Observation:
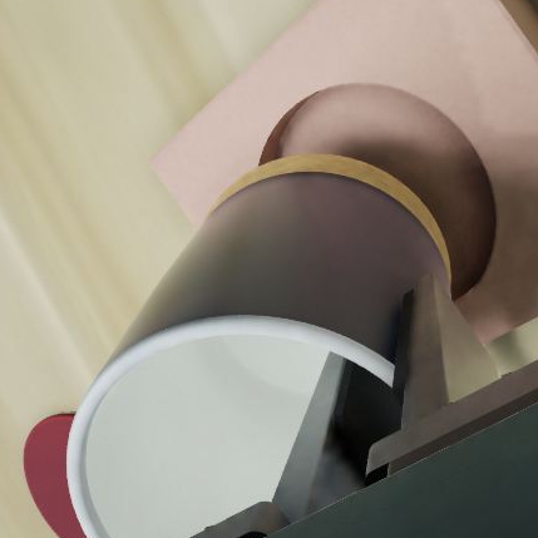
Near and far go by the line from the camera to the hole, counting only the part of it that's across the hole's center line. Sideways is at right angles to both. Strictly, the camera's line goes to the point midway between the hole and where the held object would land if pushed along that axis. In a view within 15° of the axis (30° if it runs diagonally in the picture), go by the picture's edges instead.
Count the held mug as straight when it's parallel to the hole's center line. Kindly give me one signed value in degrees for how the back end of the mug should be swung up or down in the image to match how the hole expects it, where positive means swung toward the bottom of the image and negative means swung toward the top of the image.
-14°
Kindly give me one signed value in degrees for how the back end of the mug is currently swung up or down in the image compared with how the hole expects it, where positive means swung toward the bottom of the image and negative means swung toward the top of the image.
+14°
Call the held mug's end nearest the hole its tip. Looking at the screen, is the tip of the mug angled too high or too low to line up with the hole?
Too high
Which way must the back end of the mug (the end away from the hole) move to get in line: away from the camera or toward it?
Away from the camera
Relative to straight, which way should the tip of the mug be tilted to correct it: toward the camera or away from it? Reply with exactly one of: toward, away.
toward
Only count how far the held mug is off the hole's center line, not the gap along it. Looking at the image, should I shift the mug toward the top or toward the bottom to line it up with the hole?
Shift it toward the top of the image.
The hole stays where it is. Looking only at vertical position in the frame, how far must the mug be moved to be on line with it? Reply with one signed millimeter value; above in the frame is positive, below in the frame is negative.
+5.8 mm
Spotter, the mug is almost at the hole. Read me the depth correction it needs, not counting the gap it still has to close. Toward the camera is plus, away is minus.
+17.4 mm
